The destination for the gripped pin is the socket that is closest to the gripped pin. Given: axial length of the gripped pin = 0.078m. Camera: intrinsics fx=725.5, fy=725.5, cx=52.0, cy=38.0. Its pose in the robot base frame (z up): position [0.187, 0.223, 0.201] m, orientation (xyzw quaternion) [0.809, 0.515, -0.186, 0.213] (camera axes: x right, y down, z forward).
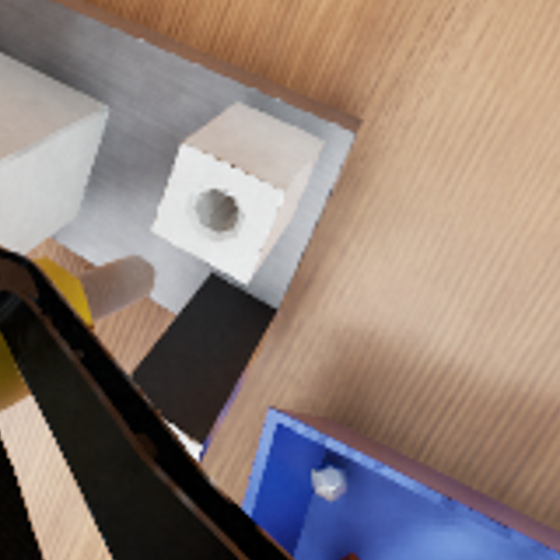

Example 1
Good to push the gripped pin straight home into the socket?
Not yet. Swing the gripped pin's tail end 14° toward the bottom of the picture, pivoting on its leading end. Move the gripped pin 3.5 mm to the right and 2.2 mm toward the top of the picture. Then guide it straight in.
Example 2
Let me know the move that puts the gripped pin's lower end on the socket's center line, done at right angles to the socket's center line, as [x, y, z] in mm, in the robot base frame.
[-0.3, 4.1, 0.0]
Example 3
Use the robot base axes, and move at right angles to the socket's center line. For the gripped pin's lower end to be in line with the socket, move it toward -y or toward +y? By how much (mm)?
+y, 4.1 mm
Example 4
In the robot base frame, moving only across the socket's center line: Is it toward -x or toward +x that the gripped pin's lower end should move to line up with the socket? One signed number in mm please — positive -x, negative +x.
0.3
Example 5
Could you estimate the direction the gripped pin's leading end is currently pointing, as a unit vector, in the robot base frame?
[0.23, -0.09, -0.97]
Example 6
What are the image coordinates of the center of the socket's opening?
[214, 212]
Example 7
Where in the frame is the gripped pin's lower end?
[146, 272]
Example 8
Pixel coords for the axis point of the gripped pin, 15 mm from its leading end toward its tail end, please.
[110, 287]
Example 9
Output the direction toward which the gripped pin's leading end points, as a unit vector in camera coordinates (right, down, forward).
[0.53, 0.10, 0.84]
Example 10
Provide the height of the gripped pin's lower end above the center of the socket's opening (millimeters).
28.2 mm
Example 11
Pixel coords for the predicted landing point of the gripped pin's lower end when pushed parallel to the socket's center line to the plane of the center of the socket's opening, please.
[198, 218]
